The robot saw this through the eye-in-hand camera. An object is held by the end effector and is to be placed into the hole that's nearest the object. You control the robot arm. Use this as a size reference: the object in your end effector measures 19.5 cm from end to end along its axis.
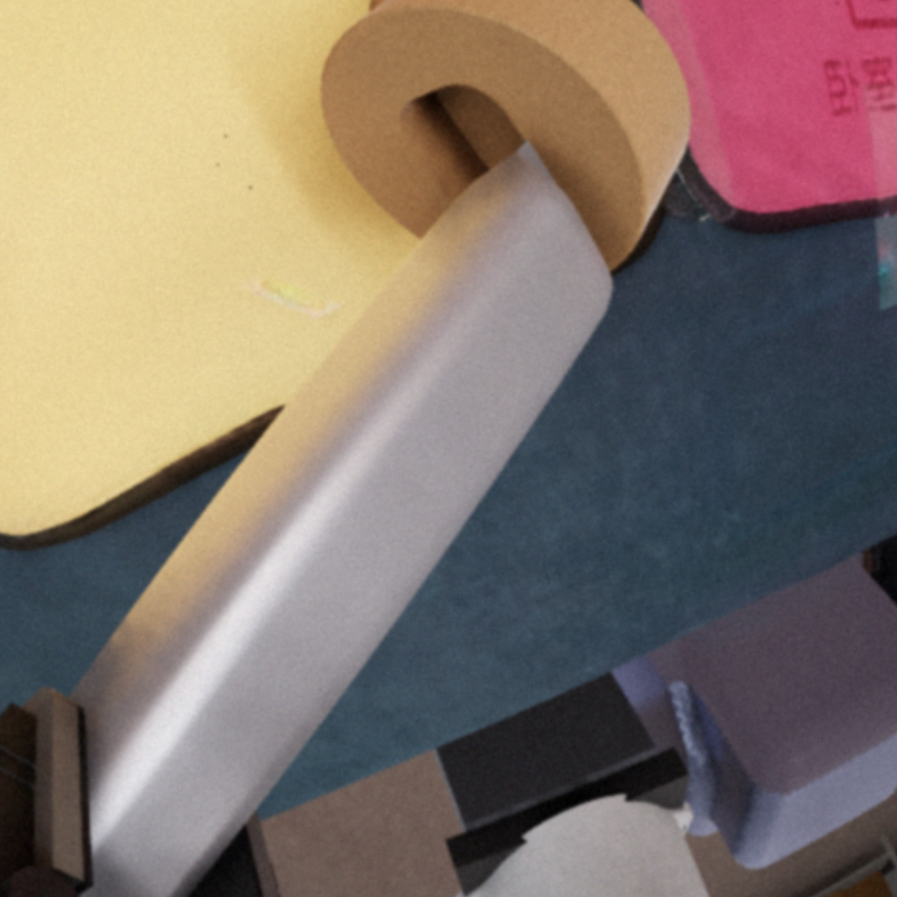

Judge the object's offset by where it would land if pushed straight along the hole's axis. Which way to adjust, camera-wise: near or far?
Far.
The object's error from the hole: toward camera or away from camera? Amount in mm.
Toward camera, 8 mm.
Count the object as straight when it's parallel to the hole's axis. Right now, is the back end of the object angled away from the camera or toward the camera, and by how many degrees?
Away from the camera, 3.1 degrees
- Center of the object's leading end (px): (568, 205)
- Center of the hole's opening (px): (474, 157)
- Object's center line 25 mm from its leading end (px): (520, 270)
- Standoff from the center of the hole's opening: 0.003 m
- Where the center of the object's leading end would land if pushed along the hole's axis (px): (573, 197)
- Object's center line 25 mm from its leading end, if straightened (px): (526, 269)
